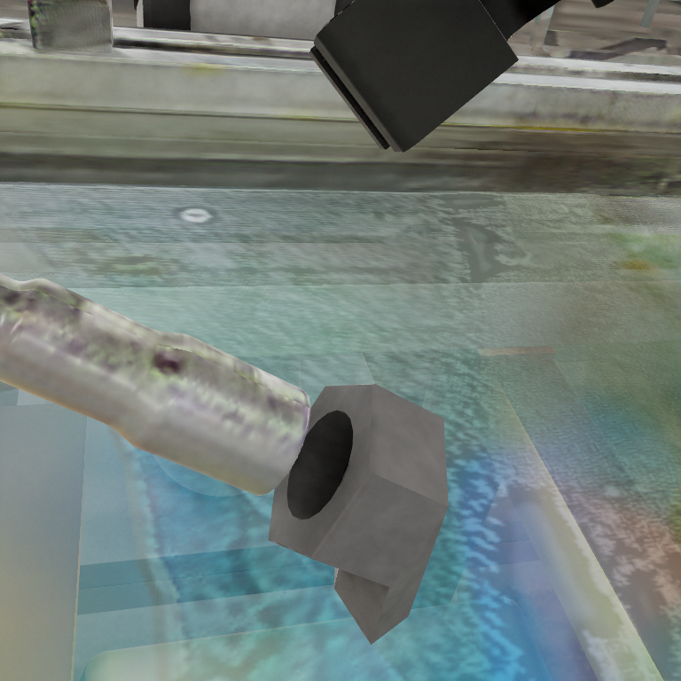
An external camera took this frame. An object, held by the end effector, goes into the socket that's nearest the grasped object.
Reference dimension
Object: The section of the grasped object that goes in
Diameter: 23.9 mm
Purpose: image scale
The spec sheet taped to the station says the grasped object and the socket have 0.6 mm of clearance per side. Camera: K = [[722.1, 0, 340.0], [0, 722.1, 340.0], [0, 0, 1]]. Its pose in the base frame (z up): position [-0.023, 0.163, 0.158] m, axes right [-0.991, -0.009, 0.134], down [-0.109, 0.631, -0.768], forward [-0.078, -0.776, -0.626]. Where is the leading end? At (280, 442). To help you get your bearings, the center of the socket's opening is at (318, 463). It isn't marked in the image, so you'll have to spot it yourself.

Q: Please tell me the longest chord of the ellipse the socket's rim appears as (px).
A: 116
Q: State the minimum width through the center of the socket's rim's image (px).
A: 52
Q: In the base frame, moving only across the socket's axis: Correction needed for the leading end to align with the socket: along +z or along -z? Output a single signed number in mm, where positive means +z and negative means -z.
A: -1.6
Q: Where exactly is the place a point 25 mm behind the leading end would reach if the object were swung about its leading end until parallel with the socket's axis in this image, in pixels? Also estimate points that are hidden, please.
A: (174, 396)
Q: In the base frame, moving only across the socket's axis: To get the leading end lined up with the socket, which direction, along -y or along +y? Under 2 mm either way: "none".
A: none
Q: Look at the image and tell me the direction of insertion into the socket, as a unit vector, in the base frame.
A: [-0.88, -0.06, -0.47]
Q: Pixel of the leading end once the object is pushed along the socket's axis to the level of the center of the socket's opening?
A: (323, 460)
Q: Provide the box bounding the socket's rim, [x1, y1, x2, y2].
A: [286, 411, 353, 519]
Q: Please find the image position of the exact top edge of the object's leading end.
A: (303, 390)
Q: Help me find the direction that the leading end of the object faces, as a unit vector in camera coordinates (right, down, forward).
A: [0.81, 0.43, 0.40]
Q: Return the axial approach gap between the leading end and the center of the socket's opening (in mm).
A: 11.1
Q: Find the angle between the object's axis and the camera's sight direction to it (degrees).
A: 67
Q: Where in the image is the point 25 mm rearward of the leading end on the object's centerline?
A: (174, 394)
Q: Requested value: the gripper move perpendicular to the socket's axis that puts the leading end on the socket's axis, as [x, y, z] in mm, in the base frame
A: [0.9, -0.4, -1.6]
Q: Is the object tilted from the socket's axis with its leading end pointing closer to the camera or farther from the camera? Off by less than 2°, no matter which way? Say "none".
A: none
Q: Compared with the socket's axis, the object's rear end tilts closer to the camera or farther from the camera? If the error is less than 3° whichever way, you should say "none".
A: none
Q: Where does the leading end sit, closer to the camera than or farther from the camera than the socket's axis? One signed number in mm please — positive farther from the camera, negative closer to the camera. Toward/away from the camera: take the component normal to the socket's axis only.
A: -1.6
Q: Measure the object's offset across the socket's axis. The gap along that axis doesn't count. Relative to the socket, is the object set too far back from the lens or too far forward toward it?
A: Too far forward toward the lens, 1.6 mm.
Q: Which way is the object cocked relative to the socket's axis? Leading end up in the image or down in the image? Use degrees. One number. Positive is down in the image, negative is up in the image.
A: 1
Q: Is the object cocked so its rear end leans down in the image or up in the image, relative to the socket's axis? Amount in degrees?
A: 1° up
